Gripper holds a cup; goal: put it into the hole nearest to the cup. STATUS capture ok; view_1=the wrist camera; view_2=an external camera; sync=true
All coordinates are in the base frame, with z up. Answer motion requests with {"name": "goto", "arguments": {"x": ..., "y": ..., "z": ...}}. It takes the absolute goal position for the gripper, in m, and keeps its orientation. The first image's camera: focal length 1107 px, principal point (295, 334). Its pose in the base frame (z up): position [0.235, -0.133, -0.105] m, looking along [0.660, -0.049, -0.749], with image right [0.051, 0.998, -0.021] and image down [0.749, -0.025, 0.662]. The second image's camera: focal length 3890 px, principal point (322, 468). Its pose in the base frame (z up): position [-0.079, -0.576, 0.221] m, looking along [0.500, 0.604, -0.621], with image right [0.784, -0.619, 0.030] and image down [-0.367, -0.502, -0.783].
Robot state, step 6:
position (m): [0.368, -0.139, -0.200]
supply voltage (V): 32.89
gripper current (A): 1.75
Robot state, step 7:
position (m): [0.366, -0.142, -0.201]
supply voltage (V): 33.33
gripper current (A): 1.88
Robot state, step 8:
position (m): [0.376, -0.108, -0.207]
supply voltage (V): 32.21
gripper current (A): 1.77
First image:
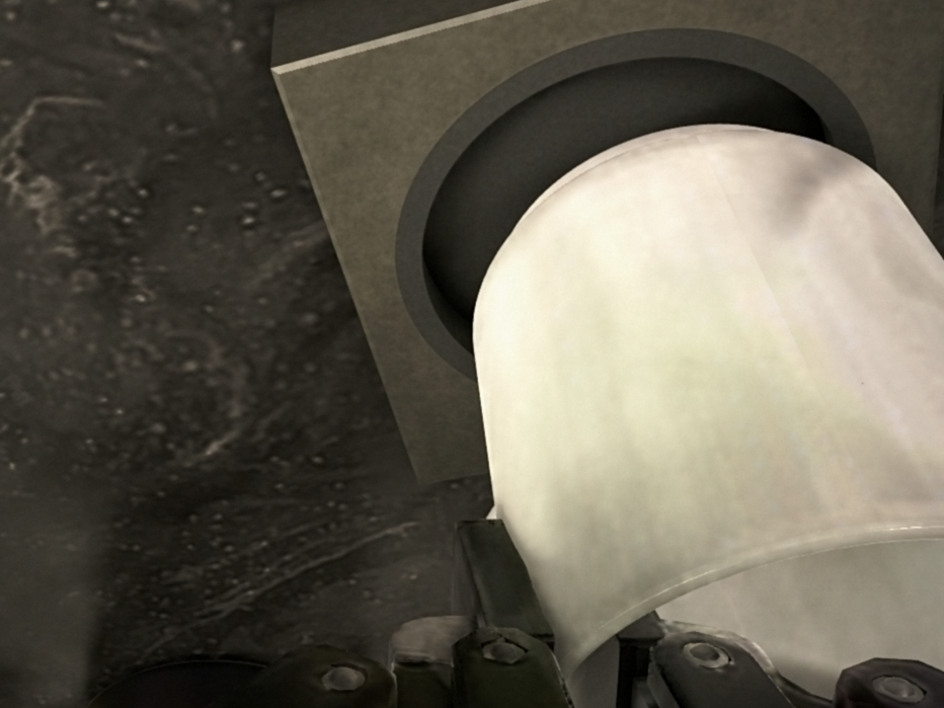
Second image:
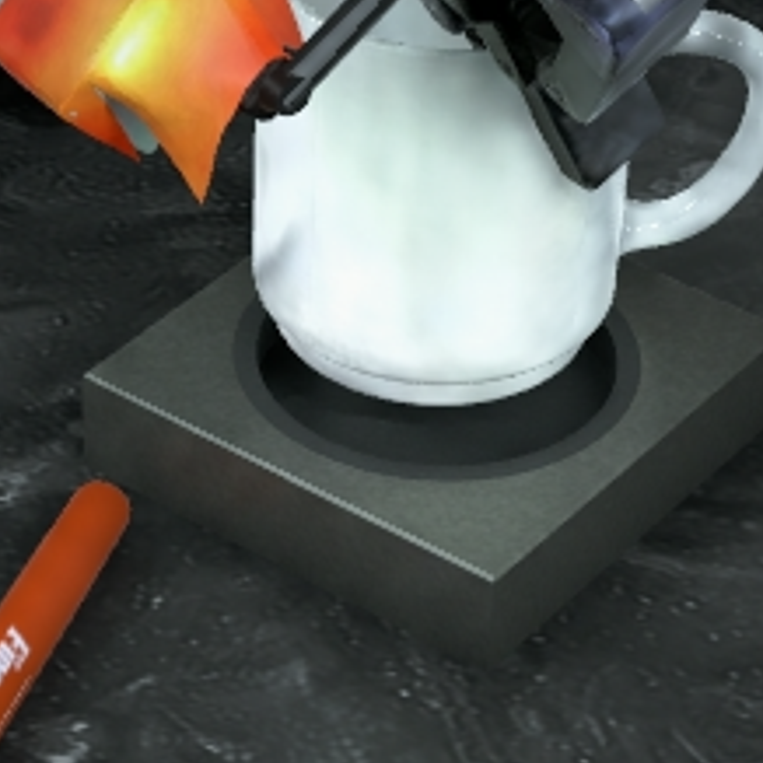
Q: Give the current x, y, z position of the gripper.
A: [0.376, -0.108, -0.207]
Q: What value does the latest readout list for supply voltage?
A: 32.21 V
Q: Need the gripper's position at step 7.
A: [0.366, -0.142, -0.201]
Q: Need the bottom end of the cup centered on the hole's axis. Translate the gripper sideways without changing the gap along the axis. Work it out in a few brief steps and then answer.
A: Now at [0.376, -0.108, -0.207]
Move by [-0.005, -0.008, 0.000]
x: 0.376 - 0.005 = 0.371
y: -0.108 - 0.008 = -0.116
z: -0.207 + 0.000 = -0.207
Answer: {"name": "goto", "arguments": {"x": 0.371, "y": -0.116, "z": -0.207}}
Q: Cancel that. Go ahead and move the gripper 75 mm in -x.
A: {"name": "goto", "arguments": {"x": 0.301, "y": -0.108, "z": -0.207}}
